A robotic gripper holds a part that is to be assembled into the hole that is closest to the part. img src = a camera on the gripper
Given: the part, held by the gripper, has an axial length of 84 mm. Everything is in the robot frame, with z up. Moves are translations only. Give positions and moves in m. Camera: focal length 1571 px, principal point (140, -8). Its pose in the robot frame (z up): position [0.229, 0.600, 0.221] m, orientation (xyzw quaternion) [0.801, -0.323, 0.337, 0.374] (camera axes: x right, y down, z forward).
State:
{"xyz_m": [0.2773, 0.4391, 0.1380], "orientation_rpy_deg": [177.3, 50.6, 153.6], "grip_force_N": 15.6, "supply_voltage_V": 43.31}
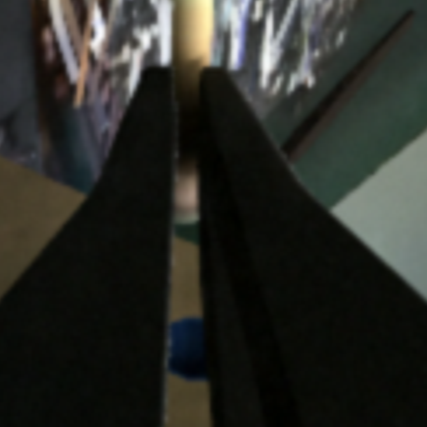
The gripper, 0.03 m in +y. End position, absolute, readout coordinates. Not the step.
[0.2773, 0.4691, 0.1380]
